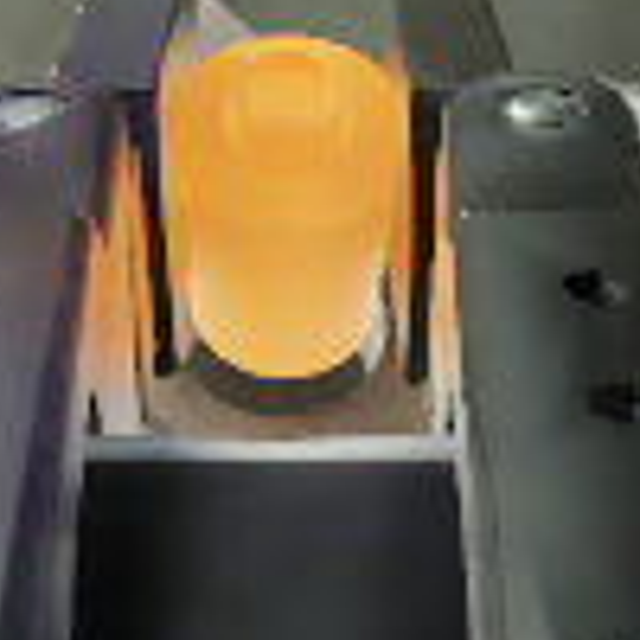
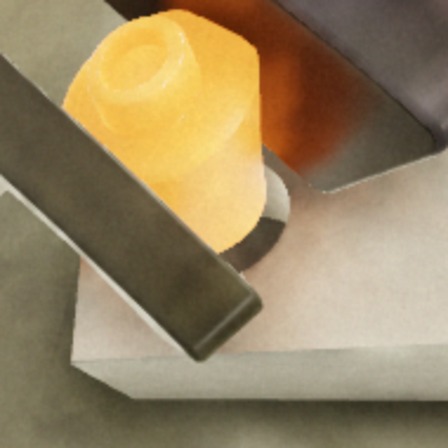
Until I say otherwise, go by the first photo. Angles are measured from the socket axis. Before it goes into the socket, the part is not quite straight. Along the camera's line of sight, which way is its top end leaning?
Away from the camera
